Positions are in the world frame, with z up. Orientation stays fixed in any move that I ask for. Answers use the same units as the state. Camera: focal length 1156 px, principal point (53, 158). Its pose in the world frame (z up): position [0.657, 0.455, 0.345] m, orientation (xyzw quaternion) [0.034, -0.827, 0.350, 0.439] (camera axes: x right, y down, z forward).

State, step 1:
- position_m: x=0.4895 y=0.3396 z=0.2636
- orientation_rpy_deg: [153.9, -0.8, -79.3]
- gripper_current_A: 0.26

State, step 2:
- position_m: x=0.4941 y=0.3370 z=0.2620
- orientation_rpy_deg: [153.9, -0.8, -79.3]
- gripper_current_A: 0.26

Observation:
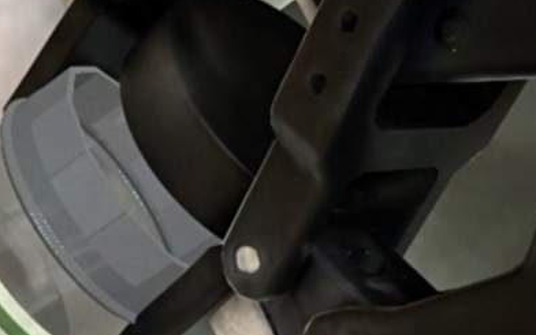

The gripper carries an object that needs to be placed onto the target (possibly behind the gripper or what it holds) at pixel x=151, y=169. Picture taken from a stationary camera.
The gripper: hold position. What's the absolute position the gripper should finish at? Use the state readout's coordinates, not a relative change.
x=0.4941 y=0.3370 z=0.2620
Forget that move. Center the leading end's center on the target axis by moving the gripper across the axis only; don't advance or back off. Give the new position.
x=0.5051 y=0.3393 z=0.2620
